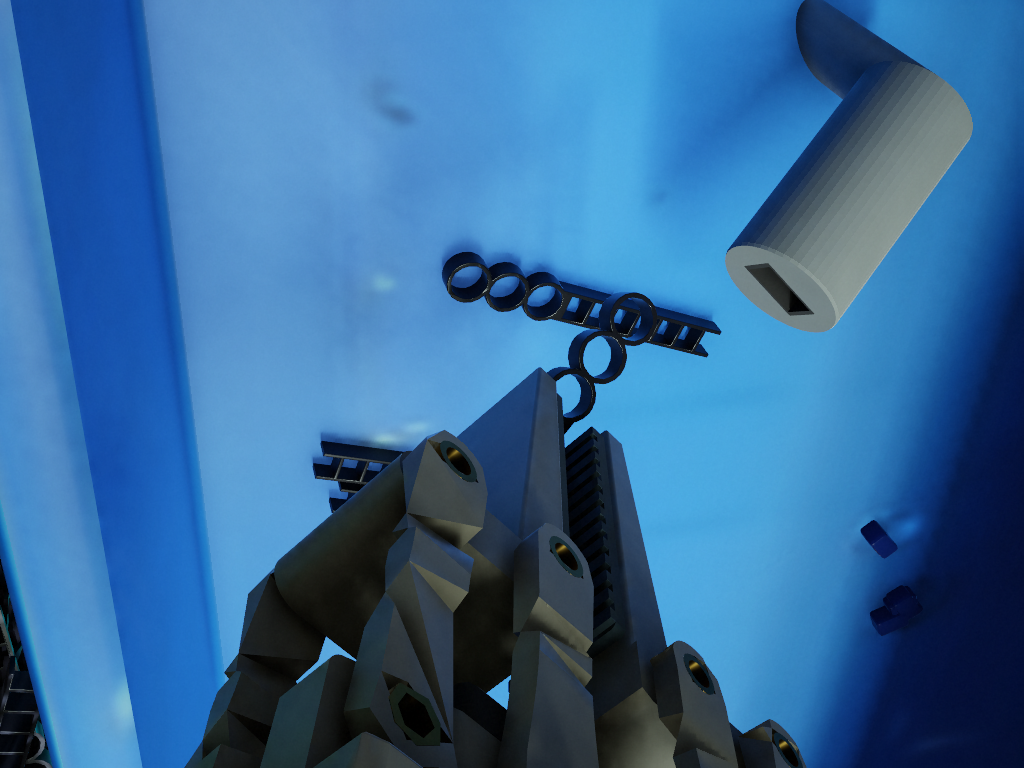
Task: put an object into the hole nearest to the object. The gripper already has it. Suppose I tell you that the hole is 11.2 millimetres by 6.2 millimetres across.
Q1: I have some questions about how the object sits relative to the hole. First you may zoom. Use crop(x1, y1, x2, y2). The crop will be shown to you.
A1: crop(480, 70, 900, 490)
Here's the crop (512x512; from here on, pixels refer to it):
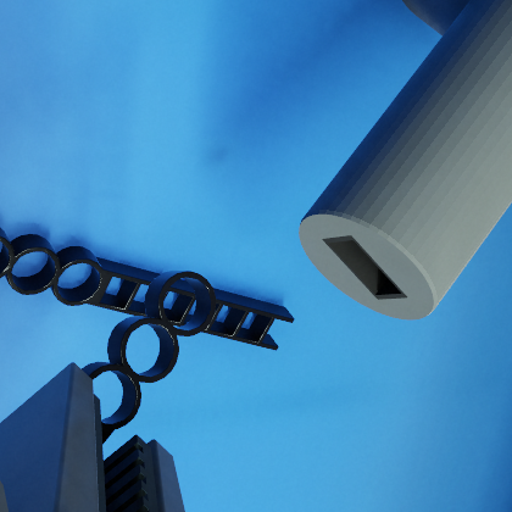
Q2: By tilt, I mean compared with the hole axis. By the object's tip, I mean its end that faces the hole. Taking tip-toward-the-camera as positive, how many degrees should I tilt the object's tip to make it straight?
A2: -4 degrees
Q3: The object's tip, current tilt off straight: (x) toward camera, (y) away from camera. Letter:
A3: x
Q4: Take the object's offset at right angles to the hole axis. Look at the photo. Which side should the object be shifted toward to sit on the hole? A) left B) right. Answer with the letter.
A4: B
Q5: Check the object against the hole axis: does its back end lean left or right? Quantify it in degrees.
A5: 1° left
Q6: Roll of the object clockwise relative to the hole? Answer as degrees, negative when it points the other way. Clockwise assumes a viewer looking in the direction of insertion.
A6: 2
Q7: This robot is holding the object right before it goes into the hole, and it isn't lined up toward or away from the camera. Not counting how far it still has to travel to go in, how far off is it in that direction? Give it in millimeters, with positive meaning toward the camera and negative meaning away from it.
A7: -12.5 mm
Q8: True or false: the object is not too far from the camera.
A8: False
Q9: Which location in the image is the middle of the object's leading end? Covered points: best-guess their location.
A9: (200, 278)
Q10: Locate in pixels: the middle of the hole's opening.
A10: (364, 268)
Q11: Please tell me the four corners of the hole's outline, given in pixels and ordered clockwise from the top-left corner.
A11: (327, 243), (353, 240), (402, 293), (375, 295)
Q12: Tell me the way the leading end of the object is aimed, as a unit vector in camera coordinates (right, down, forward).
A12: [0.63, -0.76, 0.17]
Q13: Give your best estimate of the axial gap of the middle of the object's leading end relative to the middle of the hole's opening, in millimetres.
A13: 11.4
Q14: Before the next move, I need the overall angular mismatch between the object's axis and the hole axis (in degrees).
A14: 4
